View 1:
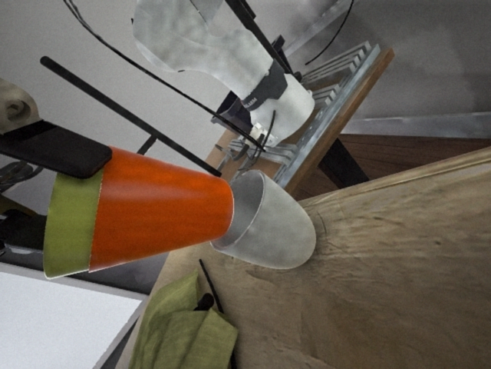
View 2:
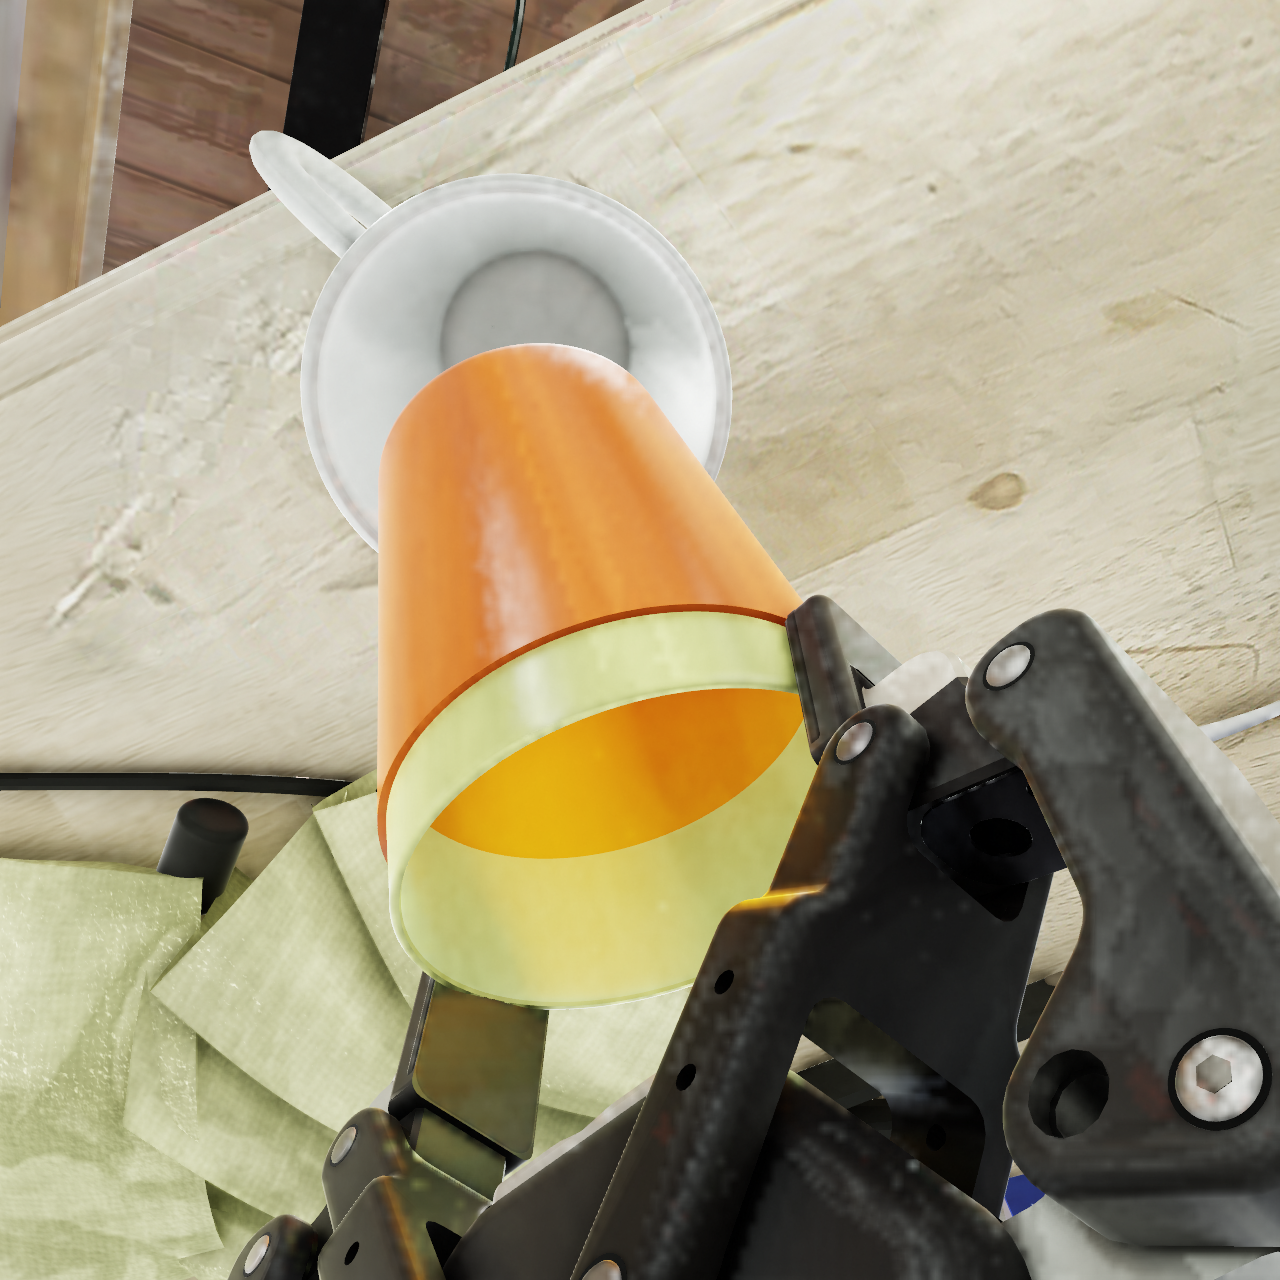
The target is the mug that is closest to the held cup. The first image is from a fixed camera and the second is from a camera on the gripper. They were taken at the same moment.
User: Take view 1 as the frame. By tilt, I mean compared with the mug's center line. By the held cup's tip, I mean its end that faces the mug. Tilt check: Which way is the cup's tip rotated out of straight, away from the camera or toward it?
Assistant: The tip is rotated 14° away from the camera.

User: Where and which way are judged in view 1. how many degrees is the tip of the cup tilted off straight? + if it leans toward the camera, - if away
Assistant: -14°

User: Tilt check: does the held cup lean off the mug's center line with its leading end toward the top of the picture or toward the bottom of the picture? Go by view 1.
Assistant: Up

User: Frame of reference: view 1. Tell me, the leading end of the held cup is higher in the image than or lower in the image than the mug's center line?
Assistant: Lower

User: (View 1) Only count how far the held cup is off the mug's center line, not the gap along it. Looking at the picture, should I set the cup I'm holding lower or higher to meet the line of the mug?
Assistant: higher

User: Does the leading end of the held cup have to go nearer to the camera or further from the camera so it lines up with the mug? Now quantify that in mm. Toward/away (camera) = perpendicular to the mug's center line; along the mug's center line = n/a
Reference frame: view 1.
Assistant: 2.2 mm further
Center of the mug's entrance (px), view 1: [233, 205]
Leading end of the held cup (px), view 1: [216, 207]
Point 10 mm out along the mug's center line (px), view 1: [226, 201]
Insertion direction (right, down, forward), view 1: [0.75, 0.51, 0.43]
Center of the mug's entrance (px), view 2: [518, 405]
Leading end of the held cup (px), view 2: [524, 468]
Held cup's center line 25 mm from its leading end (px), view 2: [549, 543]
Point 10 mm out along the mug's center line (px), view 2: [516, 413]
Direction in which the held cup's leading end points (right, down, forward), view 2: [-0.26, -0.68, 0.69]
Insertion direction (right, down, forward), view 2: [-0.05, -0.35, 0.93]
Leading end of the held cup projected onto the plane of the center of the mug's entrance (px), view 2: [528, 451]
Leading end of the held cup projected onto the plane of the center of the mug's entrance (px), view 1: [230, 214]

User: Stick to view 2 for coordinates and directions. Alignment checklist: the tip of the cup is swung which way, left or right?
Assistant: left

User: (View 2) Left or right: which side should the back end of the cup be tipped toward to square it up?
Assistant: Left
